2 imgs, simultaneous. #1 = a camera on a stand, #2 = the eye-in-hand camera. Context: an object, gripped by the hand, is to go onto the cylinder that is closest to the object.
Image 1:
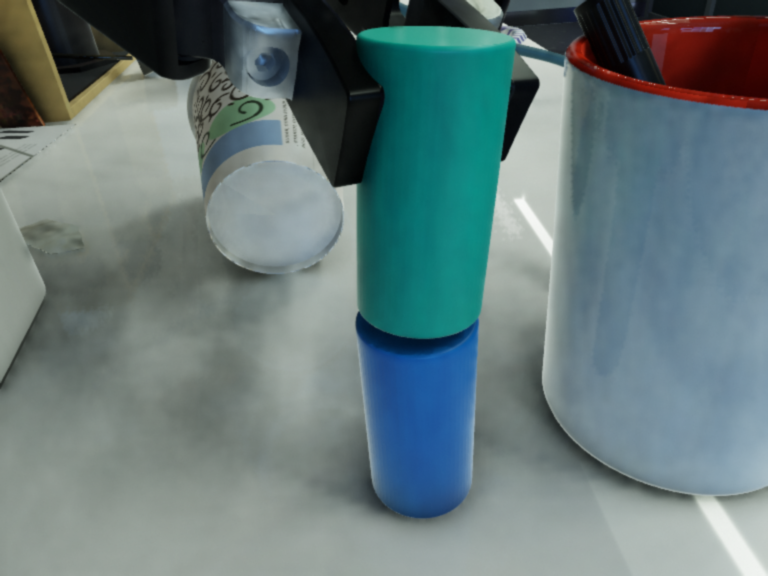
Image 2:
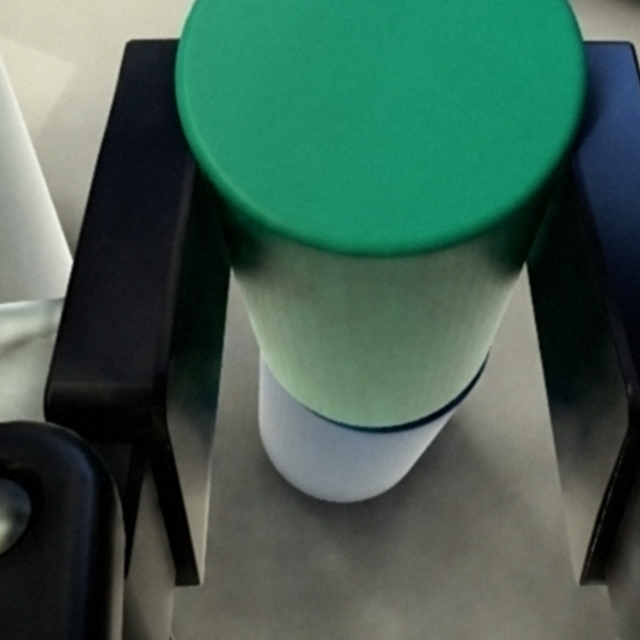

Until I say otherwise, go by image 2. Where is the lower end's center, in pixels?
(374, 309)
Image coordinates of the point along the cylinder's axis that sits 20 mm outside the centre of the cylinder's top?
(396, 258)
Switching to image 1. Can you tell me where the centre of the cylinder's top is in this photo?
(416, 316)
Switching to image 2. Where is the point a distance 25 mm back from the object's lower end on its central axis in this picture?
(375, 235)
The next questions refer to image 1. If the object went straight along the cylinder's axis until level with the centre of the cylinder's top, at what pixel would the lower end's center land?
(418, 314)
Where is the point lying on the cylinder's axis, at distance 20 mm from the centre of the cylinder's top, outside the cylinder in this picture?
(414, 243)
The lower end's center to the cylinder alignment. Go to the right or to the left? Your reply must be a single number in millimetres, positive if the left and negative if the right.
0.6
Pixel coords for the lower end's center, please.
(418, 304)
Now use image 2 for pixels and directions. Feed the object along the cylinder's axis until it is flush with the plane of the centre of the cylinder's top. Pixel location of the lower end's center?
(371, 317)
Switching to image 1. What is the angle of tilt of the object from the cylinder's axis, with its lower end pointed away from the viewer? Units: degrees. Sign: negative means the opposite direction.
-3
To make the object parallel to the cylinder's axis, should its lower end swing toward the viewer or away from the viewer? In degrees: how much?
3° away
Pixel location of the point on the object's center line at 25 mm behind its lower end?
(424, 205)
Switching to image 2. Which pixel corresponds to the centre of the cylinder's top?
(378, 314)
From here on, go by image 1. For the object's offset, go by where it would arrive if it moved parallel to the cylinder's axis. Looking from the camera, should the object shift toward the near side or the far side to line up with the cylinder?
Near side
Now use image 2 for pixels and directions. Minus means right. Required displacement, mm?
-0.7 mm
